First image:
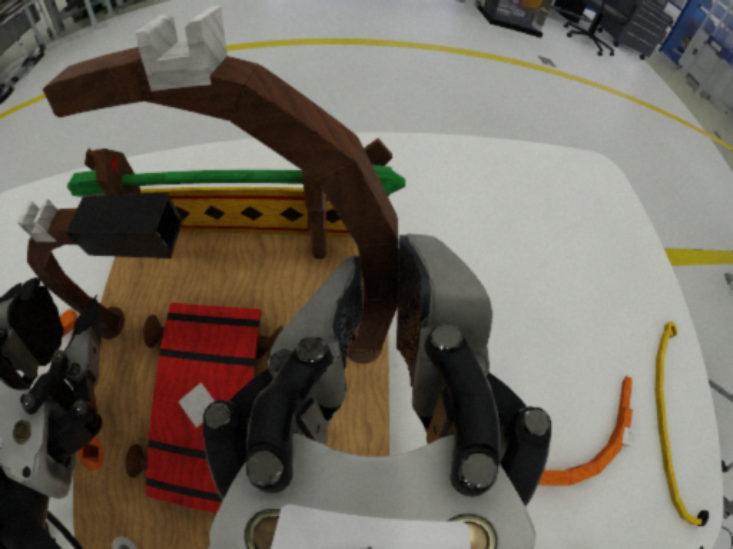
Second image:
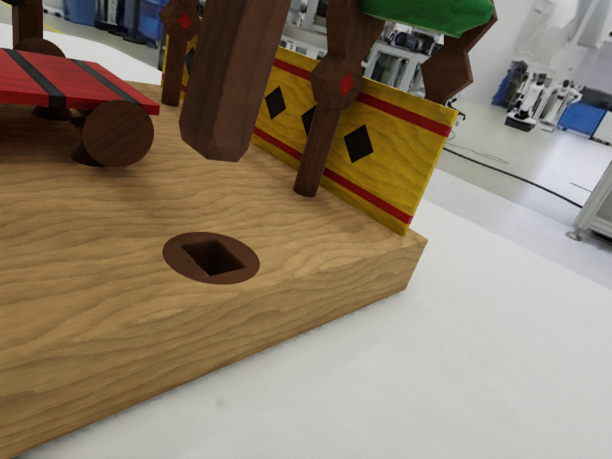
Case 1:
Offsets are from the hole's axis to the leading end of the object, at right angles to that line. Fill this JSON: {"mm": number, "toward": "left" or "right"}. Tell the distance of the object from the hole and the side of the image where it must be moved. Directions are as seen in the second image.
{"mm": 6.1, "toward": "right"}
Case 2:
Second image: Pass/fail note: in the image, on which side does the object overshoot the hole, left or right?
Left
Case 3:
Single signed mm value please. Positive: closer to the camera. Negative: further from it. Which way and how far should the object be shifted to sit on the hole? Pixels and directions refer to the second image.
-5.2
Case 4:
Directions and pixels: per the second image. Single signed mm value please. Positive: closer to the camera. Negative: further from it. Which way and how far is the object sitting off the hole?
5.2
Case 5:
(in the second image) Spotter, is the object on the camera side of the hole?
Yes
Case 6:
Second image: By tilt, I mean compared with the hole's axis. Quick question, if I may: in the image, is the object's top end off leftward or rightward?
It is off 4° rightward.
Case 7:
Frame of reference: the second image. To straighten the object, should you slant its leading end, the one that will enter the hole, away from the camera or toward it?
away
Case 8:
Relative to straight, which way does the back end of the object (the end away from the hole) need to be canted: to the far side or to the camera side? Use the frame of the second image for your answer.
Camera side
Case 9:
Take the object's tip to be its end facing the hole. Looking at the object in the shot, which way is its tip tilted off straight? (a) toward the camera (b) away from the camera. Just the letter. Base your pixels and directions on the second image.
a
